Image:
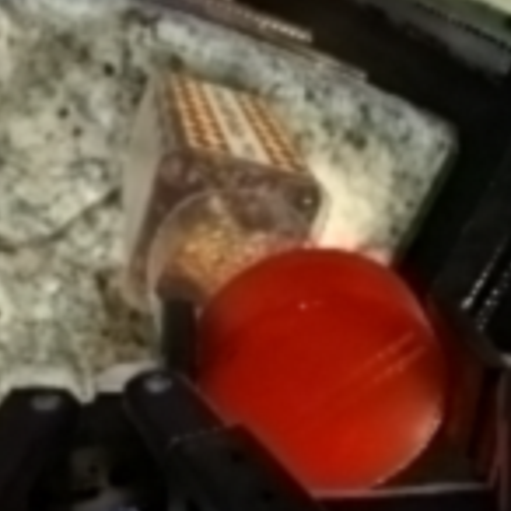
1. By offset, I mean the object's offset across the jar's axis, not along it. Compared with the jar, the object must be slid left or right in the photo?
Left
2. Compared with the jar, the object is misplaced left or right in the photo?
Right
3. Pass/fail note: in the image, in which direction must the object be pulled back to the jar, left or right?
Left
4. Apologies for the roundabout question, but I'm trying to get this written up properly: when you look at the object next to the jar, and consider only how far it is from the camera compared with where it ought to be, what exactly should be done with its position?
Move it farther from the camera
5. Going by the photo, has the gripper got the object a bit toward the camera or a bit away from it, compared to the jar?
A bit toward the camera, 4.1 mm.
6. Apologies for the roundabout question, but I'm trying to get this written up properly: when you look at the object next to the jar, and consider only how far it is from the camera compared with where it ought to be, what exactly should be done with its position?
Move it farther from the camera
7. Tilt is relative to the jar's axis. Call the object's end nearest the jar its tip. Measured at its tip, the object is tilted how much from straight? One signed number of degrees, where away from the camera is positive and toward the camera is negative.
+4.4°
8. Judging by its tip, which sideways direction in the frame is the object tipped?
Right
